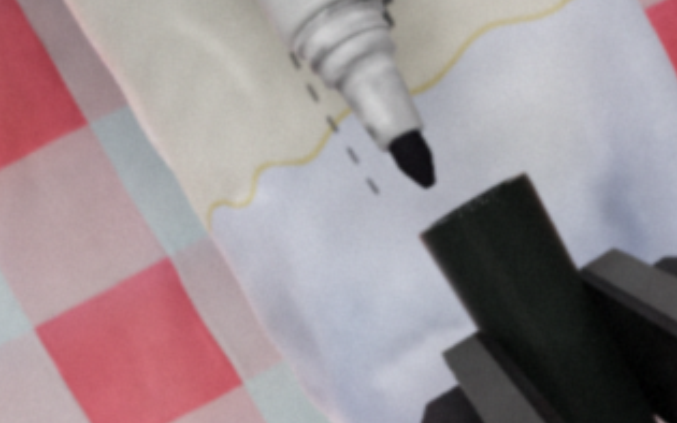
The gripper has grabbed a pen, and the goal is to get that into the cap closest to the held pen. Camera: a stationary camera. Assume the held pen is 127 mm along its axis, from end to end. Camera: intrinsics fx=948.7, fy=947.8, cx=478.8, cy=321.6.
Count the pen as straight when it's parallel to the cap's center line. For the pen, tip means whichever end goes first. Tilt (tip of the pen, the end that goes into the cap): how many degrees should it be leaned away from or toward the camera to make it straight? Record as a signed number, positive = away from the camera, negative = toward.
9.4°
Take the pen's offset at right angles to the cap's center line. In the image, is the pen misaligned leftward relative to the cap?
Yes
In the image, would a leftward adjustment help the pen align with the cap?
No
